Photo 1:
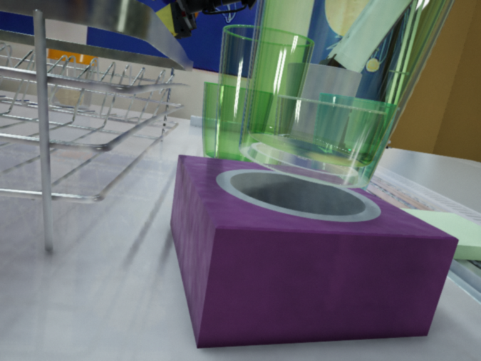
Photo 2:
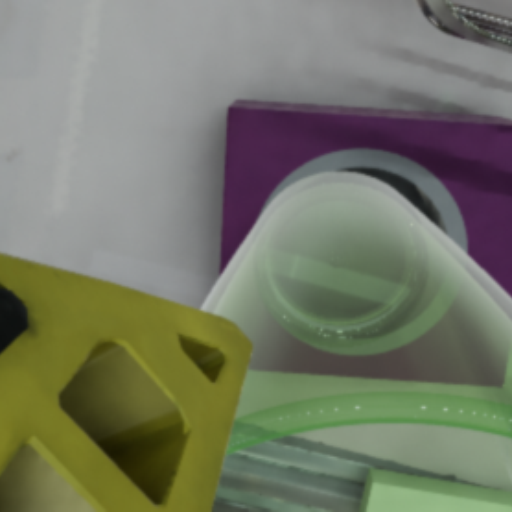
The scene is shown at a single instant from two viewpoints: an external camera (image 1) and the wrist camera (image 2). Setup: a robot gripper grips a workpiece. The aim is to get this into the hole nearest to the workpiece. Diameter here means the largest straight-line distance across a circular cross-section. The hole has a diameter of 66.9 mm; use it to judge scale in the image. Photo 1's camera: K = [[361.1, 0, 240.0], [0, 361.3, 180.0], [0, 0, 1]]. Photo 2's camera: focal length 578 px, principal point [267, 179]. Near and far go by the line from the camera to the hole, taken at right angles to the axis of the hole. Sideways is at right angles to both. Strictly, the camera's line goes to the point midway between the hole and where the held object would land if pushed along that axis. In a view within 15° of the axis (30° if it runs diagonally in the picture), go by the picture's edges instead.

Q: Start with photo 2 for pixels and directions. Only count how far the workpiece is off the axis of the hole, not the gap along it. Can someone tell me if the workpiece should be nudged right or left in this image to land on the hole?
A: It should be nudged right.

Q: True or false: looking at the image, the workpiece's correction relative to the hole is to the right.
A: True

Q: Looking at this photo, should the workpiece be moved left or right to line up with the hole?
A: It should be moved right.

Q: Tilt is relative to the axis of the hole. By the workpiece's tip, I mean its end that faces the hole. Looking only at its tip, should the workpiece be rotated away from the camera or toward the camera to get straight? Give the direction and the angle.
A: Away from the camera, 2°

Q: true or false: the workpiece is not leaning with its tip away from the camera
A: true

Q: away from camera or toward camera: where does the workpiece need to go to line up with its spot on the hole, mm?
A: away from camera, 8 mm

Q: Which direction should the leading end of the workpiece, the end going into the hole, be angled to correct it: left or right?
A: left

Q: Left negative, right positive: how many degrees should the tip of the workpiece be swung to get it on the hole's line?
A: -4°

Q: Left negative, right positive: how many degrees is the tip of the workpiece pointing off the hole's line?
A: 4°
